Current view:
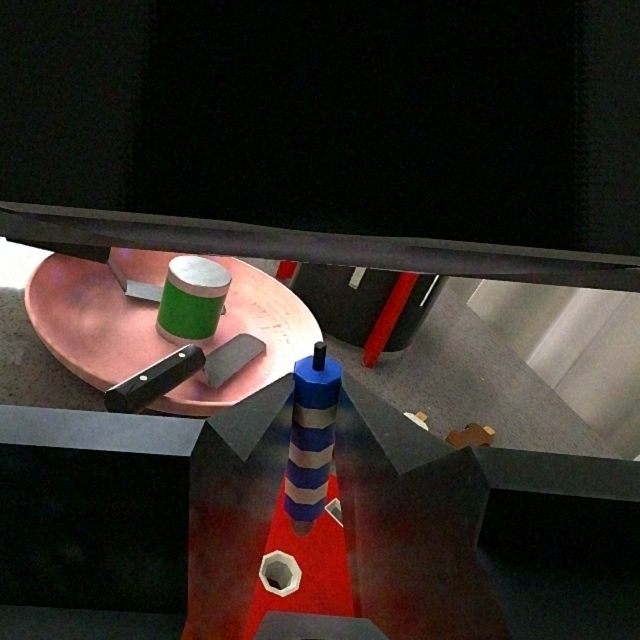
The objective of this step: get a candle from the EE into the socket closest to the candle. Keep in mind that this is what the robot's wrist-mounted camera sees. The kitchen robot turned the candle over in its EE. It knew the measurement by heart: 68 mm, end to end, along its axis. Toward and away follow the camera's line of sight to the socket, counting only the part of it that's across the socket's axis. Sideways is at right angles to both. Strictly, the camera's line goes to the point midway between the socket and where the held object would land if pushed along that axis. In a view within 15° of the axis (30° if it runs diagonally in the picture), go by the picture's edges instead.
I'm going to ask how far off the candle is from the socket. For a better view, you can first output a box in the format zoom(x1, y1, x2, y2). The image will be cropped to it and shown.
zoom(220, 460, 400, 640)
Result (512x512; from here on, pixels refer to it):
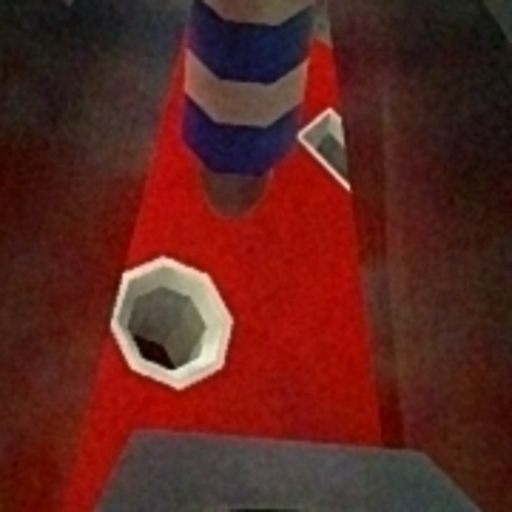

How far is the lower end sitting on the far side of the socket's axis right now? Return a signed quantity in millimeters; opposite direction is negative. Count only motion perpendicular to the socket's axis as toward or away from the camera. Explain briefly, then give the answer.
Lower end at x=232, y=196, socket at x=171, y=320
Gap along the axis ≈ 19.9 mm
Pushed straight in, it lands at x=175, y=298
Its miss has a component of 20.2 px to the far side
Scale that way ≈ 7.99 px/mm
Offset = 20.2 / 7.99 = 2.5 mm
Answer: 2.5

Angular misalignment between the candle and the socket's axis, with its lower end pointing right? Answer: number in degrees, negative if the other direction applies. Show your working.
Lower end at x=232, y=196
20 mm back along its center line: x=245, y=68
If it were straight, that would be at x=298, y=79
The difference has a component of 51.1 px left
At about 9.97 px/mm, that's 51.1 / 9.97 = 5.1 mm
Its rear end leans asin(5.1 / 20) = 15° that way, so its lower end points right
Answer: 15

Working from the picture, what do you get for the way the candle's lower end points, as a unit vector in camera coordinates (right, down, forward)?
[-0.09, 0.87, 0.48]

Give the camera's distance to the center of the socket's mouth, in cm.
17.0 cm

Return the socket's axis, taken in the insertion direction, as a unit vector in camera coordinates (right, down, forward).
[-0.35, 0.81, 0.47]

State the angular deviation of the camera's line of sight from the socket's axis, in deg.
34

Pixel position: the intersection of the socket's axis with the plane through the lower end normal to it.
x=229, y=218

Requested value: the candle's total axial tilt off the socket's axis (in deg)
16
